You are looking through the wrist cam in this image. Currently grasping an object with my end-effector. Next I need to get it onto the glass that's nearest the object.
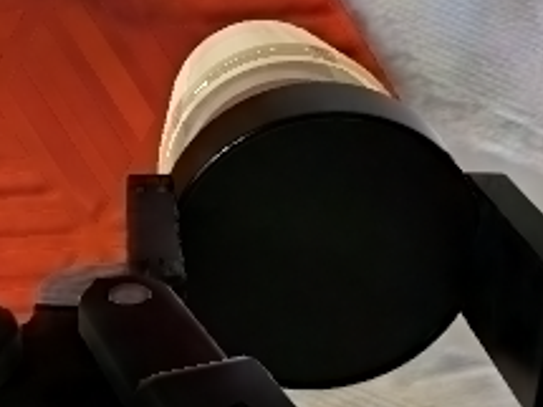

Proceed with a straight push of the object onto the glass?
No. Tilt the object's rear end 5° left and 15° up in the image, pivoting on its leading end. Move the object 1.9 mm left and 3.2 mm up in the image. Then push it straight on.
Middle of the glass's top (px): (293, 190)
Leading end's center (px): (309, 222)
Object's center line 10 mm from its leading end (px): (320, 253)
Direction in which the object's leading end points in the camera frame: [-0.03, -0.41, 0.91]
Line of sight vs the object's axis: 31°
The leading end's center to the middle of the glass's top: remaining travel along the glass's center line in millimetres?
Hard to tell from nearly end-on: about 3 to 22 mm. A side view would help.
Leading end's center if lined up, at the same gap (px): (298, 203)
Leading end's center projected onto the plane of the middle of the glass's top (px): (303, 209)
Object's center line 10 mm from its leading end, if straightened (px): (315, 238)
